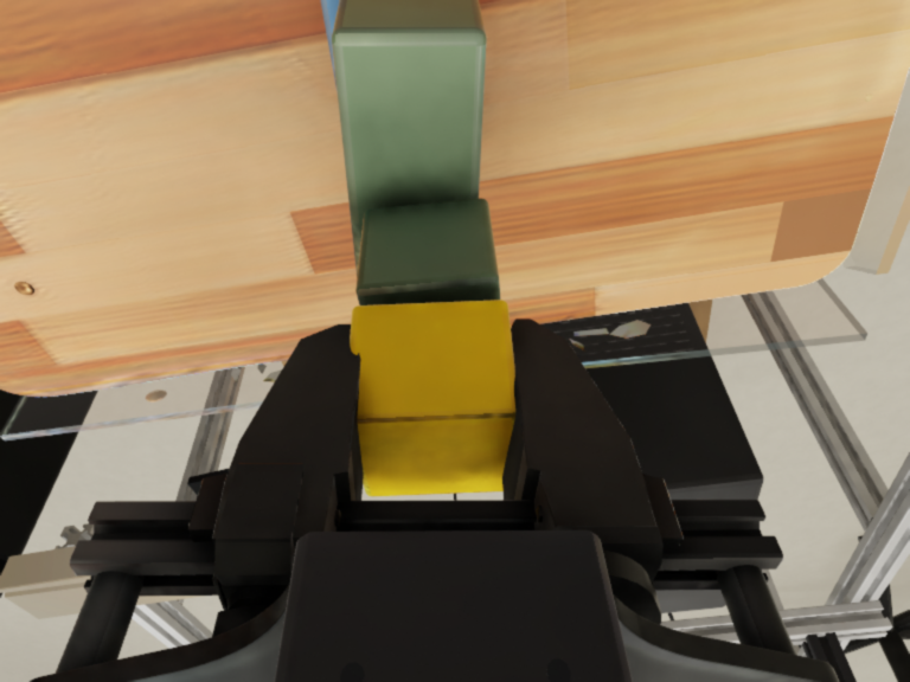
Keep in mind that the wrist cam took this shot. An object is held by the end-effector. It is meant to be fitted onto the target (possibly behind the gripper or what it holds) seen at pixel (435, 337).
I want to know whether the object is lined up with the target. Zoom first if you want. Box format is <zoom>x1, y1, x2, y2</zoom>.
<zoom>290, 230, 560, 500</zoom>
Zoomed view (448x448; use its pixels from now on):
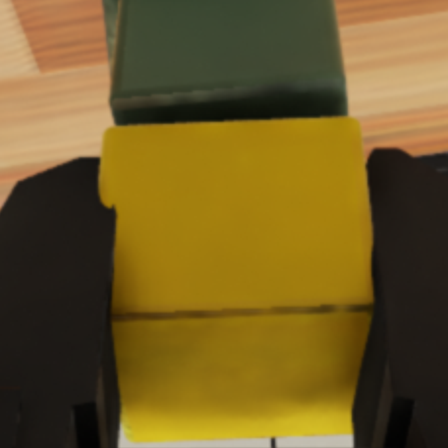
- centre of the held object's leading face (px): (238, 196)
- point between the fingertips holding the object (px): (237, 219)
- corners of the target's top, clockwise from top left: (105, 100), (346, 76), (357, 247), (150, 266)
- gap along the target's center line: 3.0 mm

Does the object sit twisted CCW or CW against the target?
It sits twisted 4° CW.

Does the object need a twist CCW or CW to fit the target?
It needs a 4° twist CCW.
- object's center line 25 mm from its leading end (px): (240, 373)

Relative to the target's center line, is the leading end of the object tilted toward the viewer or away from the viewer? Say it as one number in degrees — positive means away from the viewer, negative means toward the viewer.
-6
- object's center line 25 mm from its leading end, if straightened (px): (241, 359)

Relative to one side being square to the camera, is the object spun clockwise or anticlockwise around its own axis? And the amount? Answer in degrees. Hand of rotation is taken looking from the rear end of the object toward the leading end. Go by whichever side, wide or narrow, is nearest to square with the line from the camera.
anticlockwise, 3°
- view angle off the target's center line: 44°
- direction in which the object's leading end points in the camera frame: [-0.03, -0.78, 0.63]

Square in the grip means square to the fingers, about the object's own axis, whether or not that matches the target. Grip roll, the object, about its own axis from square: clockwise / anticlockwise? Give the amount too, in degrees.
anticlockwise, 5°
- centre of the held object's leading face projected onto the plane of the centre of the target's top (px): (238, 179)
